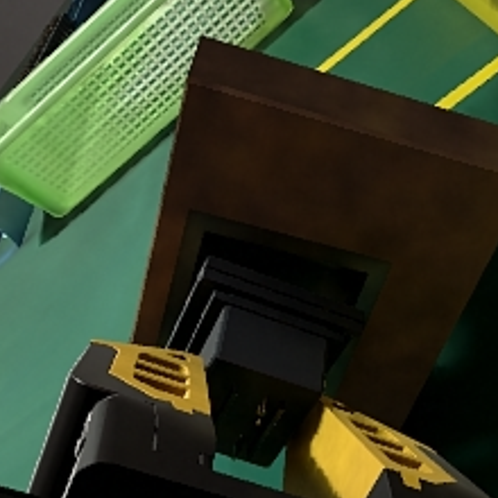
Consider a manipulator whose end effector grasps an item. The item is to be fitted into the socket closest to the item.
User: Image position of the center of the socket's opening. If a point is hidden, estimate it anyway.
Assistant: (265, 319)
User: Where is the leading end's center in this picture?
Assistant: (258, 335)
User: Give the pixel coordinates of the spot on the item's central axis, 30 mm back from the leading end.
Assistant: (242, 424)
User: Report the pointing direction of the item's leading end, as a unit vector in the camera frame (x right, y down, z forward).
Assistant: [0.08, -0.73, 0.68]
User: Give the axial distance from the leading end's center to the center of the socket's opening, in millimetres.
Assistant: 9 mm
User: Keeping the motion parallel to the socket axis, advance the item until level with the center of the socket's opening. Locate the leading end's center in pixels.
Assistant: (260, 314)
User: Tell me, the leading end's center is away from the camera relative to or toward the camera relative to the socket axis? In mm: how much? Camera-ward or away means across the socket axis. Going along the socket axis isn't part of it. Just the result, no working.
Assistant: Toward, 2 mm
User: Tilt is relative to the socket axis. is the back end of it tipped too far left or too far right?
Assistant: left
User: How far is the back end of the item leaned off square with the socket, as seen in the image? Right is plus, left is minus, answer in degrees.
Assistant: -3°
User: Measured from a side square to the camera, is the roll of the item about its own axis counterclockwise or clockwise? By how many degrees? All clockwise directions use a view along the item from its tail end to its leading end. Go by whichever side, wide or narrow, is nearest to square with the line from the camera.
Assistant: Clockwise, 14°
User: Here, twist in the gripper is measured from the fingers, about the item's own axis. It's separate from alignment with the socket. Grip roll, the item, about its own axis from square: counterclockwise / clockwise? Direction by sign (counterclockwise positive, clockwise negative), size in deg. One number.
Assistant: 0
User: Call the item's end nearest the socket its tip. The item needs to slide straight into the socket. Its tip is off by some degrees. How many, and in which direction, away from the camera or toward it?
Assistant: 9 degrees, toward the camera.
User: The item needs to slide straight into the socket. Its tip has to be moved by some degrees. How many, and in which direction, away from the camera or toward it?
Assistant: 9 degrees, away from the camera.
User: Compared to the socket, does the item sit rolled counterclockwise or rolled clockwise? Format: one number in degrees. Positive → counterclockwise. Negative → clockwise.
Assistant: -7
